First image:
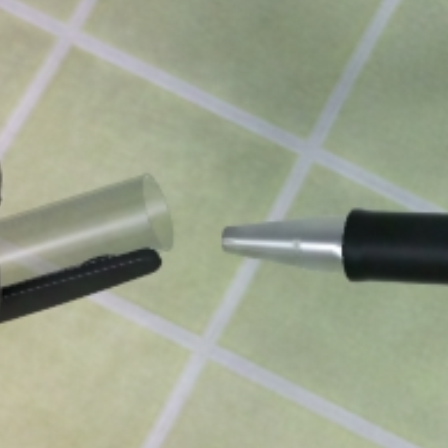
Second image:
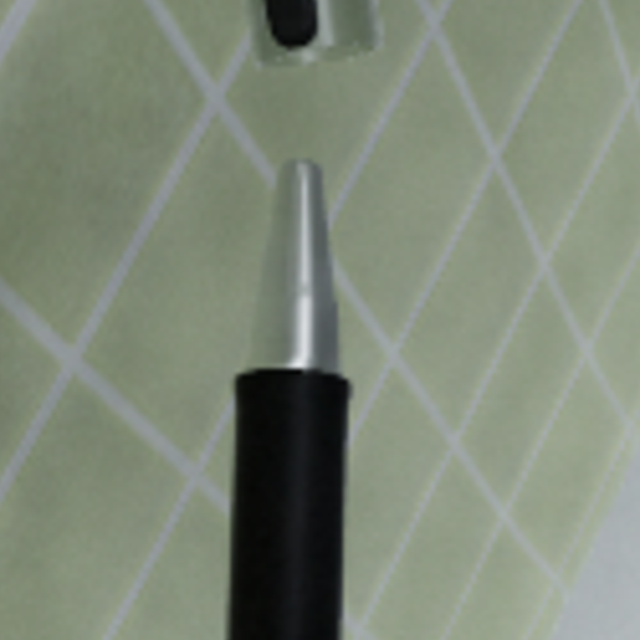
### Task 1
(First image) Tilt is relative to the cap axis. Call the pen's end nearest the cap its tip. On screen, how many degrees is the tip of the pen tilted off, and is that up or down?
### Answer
17.8°, up

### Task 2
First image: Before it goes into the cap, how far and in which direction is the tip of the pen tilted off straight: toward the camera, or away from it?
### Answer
7.1° away from the camera

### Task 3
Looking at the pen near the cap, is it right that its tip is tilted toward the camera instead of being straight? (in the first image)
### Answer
No

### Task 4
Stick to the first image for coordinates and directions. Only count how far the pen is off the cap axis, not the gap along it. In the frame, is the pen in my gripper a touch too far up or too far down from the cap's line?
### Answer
down

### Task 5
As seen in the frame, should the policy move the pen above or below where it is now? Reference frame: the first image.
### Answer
Above

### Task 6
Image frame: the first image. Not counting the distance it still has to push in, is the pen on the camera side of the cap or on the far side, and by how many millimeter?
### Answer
On the camera side, 3.1 mm.
